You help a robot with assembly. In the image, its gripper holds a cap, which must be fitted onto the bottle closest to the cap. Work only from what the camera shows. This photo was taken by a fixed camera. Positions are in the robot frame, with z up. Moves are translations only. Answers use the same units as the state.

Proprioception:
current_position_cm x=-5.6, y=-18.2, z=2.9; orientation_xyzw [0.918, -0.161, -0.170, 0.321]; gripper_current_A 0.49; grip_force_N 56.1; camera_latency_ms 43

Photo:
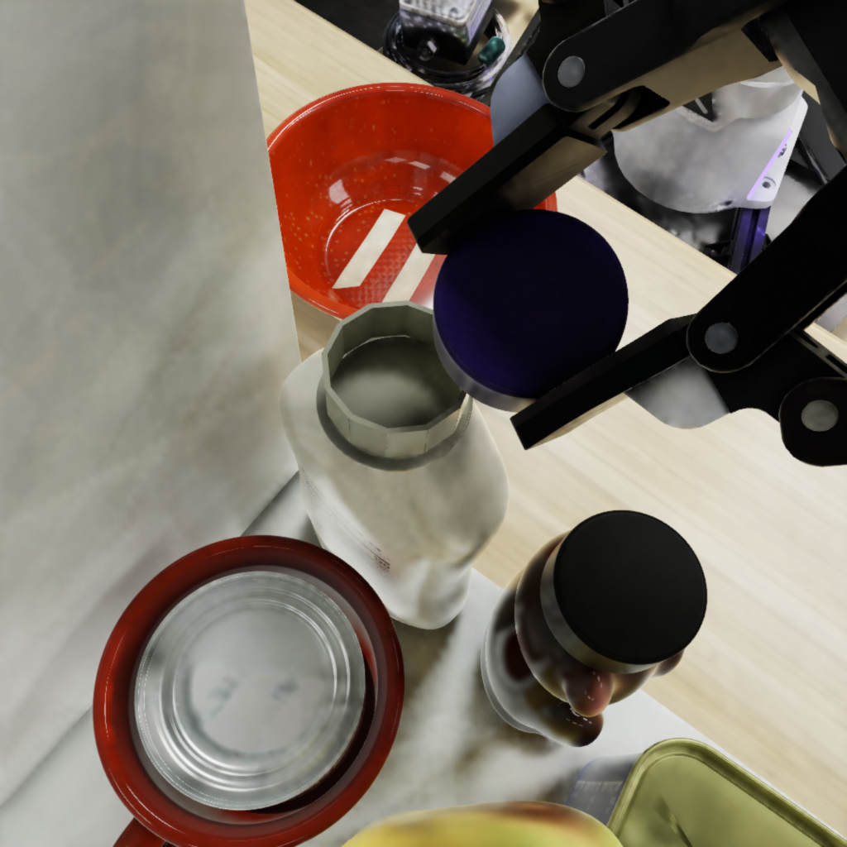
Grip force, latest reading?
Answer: 56.1 N
